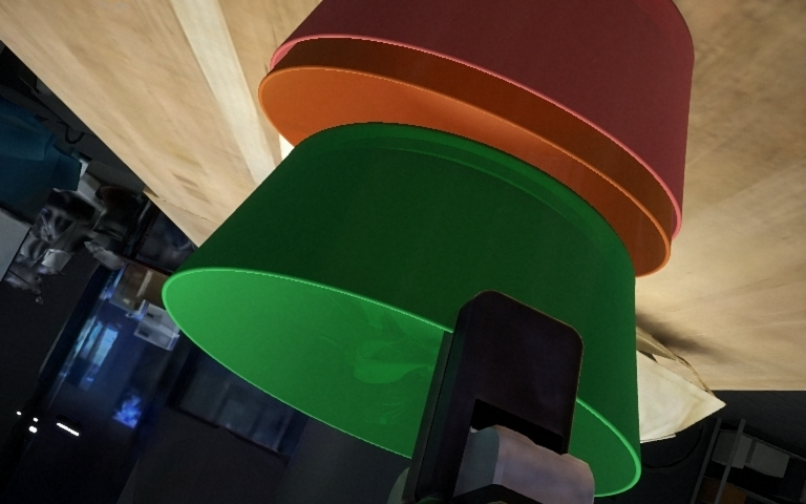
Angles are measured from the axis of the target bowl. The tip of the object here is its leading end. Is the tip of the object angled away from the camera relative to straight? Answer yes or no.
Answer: yes
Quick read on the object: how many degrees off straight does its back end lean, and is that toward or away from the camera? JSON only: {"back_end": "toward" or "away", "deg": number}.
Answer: {"back_end": "toward", "deg": 14}
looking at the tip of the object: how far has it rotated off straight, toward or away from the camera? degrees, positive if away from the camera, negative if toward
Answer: +14°
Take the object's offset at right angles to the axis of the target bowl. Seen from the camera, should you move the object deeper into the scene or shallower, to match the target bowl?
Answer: Deeper
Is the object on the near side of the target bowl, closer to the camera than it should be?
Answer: Yes
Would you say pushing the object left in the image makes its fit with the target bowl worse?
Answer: No
